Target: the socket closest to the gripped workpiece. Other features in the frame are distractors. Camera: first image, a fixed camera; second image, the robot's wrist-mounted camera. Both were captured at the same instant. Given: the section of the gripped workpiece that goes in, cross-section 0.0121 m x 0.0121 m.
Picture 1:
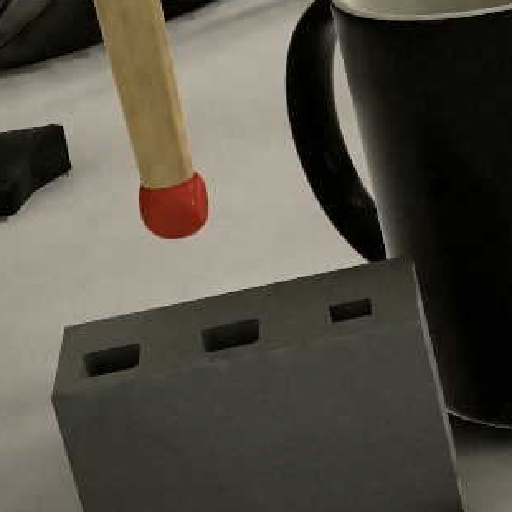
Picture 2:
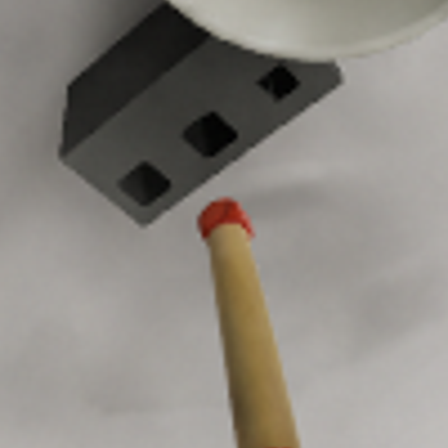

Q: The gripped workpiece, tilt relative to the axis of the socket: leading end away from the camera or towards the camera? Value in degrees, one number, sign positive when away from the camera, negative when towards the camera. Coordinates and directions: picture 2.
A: -1

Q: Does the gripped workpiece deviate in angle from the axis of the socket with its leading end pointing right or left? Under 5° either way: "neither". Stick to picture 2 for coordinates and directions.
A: neither

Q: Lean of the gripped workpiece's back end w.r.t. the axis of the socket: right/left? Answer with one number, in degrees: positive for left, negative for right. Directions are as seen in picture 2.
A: -3

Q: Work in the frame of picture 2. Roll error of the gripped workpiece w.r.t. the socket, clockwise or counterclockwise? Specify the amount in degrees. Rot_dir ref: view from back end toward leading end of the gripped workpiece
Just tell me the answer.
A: clockwise, 11°

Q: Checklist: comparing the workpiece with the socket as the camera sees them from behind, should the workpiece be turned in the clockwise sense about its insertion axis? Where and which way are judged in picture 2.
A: No

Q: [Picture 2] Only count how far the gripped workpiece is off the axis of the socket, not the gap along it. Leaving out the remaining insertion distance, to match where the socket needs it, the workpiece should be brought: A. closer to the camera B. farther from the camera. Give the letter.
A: A

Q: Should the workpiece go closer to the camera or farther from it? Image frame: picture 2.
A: Closer
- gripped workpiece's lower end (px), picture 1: [180, 231]
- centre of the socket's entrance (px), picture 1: [229, 335]
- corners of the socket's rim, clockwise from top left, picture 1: [200, 329], [259, 317], [258, 342], [198, 354]
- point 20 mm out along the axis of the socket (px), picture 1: [207, 249]
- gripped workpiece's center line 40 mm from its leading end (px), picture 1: [138, 50]
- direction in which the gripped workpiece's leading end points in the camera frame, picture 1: [0.20, 0.90, 0.39]
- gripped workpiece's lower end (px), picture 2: [222, 212]
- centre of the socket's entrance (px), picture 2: [209, 135]
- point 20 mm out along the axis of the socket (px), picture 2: [214, 173]
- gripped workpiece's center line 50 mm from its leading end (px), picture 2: [249, 343]
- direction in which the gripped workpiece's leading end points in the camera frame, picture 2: [-0.04, -0.76, 0.64]
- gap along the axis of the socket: 28 mm
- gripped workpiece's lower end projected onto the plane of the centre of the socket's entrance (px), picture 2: [215, 156]
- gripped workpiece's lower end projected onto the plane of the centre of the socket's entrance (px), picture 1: [212, 352]

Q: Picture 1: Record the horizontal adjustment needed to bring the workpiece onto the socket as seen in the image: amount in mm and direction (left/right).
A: 4 mm right

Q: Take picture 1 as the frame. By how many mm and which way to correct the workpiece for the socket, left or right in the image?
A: 4 mm right
